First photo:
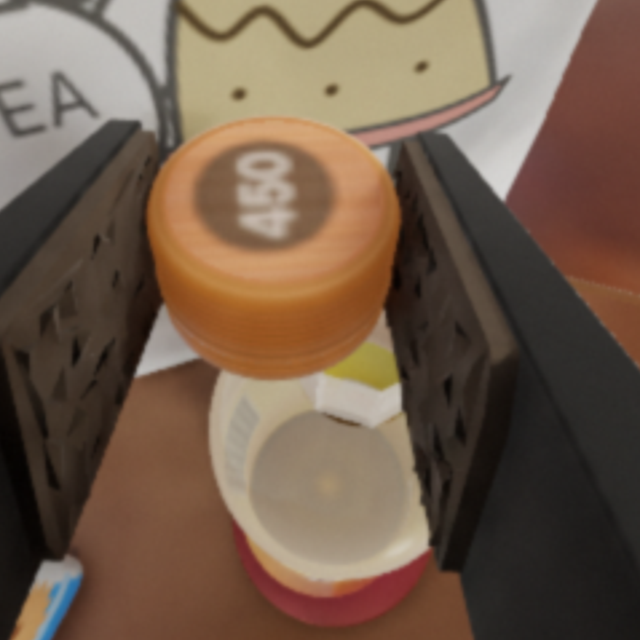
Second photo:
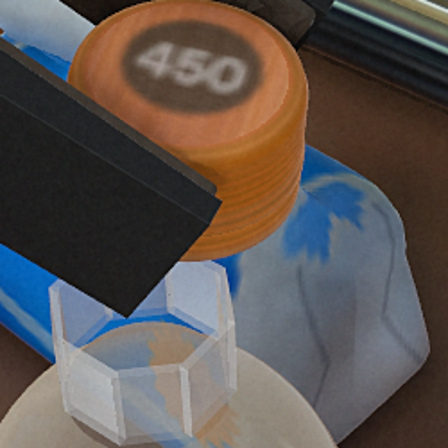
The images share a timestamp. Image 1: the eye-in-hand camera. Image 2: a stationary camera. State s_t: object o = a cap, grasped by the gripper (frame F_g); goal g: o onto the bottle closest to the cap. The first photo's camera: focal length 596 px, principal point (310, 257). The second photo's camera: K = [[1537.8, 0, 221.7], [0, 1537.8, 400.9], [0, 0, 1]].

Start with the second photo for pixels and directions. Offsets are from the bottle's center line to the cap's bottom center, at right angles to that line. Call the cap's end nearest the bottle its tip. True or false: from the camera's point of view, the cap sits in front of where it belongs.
False

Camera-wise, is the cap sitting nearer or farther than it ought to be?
farther

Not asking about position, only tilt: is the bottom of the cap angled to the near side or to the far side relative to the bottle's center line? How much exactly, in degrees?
3° to the far side

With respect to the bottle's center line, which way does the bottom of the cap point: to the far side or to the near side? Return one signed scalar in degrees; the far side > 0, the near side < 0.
3

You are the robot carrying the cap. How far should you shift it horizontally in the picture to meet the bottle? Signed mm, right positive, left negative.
-7 mm

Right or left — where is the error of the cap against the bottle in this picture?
Right
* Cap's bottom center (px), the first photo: (276, 280)
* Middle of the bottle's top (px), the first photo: (370, 320)
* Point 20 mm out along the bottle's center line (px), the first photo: (386, 256)
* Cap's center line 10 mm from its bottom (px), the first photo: (275, 238)
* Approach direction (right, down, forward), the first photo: [-0.02, 0.51, 0.86]
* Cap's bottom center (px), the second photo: (183, 174)
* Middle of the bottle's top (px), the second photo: (140, 305)
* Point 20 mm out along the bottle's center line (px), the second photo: (130, 200)
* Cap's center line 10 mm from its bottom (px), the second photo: (186, 122)
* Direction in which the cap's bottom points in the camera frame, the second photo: [-0.06, 0.57, 0.82]
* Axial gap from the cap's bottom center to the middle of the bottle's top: 11 mm
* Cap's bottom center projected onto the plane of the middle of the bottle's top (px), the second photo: (186, 232)
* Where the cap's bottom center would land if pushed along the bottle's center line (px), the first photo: (278, 314)

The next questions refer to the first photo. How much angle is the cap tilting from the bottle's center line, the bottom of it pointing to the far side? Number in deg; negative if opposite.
-6

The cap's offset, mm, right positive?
-15 mm
